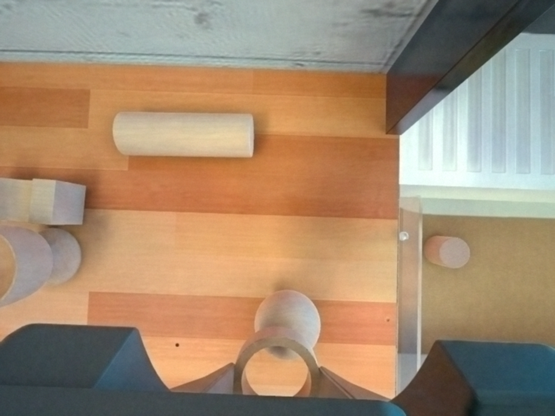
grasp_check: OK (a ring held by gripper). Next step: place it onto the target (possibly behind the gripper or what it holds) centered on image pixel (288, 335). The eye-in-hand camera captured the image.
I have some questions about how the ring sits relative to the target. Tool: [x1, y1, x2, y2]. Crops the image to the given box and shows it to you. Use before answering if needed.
[210, 286, 340, 416]
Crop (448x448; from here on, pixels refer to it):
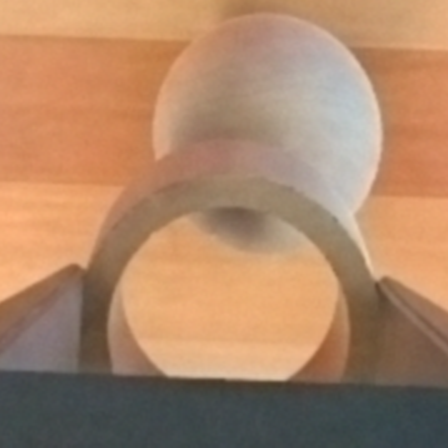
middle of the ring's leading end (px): (229, 281)
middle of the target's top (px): (270, 171)
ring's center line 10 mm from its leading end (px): (228, 313)
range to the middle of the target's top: 18.3 cm
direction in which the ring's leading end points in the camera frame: [0.00, 0.09, 1.00]
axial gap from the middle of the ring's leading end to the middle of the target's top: 14.0 mm
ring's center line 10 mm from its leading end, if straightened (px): (228, 316)
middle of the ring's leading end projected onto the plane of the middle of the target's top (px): (230, 240)
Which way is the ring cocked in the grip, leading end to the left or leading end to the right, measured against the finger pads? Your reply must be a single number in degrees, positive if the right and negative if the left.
0
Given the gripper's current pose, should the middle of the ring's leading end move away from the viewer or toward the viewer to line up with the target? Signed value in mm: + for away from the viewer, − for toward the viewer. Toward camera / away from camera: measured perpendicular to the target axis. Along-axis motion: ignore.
-10.8
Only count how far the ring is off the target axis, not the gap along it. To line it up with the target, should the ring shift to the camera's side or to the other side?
the camera's side
